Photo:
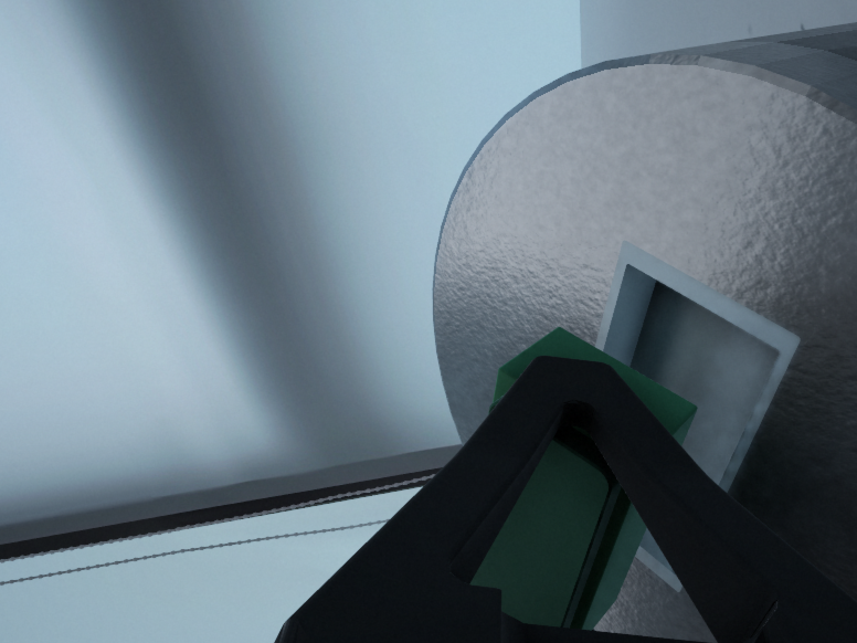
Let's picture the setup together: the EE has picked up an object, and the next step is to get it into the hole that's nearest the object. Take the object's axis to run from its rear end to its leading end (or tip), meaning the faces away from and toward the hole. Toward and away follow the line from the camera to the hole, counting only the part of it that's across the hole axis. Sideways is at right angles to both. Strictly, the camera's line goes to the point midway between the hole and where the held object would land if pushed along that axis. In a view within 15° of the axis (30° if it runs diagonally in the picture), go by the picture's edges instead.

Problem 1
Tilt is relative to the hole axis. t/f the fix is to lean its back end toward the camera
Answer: false

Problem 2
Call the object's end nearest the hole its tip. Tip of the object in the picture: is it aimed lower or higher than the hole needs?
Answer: higher

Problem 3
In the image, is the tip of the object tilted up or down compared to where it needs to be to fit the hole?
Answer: up

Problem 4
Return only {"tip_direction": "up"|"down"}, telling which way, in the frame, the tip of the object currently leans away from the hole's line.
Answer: {"tip_direction": "up"}

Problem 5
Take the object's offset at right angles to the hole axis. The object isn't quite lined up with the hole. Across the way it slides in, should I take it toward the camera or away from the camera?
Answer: toward

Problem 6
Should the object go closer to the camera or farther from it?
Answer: Closer

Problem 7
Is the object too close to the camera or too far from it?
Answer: Too far
